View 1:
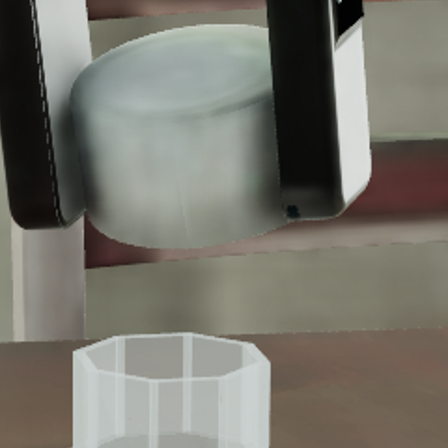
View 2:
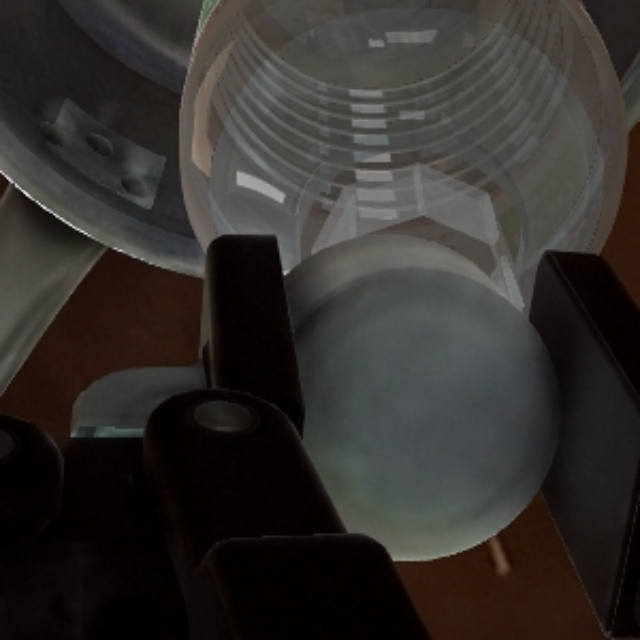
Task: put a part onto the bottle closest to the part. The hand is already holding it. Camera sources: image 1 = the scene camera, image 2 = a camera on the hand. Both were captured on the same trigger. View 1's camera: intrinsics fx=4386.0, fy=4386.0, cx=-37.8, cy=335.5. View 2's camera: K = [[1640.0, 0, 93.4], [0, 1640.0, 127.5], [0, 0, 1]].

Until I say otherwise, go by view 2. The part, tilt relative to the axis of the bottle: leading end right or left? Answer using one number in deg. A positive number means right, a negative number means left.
-9
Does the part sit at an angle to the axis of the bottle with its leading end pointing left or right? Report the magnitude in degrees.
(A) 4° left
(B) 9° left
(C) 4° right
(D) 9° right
B
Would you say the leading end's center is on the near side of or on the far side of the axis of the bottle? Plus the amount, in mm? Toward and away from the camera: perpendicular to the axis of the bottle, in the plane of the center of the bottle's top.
near side, 2.6 mm
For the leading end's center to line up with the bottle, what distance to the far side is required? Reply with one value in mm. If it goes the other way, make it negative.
2.6
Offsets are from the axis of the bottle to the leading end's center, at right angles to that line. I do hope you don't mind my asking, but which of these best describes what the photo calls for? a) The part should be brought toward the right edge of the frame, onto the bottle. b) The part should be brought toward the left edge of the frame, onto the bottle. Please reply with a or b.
a
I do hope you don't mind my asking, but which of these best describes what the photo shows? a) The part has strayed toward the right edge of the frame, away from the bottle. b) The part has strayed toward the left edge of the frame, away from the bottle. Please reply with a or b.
b
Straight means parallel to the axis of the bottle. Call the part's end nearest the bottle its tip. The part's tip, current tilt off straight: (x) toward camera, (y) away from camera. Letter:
y
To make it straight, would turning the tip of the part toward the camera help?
Yes
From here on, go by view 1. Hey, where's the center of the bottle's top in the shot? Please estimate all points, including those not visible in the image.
(171, 356)
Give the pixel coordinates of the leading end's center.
(208, 194)
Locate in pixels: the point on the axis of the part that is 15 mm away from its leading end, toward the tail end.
(190, 83)
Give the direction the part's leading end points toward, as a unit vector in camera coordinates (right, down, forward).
[0.17, 0.88, 0.44]
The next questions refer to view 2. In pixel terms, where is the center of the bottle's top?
(417, 300)
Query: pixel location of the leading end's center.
(383, 372)
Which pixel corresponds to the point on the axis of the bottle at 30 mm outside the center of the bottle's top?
(433, 434)
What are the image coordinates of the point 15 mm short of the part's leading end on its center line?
(409, 414)
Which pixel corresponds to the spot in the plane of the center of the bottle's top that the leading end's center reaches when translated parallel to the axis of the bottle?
(376, 284)
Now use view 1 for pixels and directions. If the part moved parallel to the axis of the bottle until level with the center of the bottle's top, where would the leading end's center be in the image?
(206, 362)
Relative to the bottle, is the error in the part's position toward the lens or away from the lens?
Toward the lens
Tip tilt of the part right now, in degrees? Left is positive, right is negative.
-9°
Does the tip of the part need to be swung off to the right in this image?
No.
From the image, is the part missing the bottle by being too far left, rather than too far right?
No
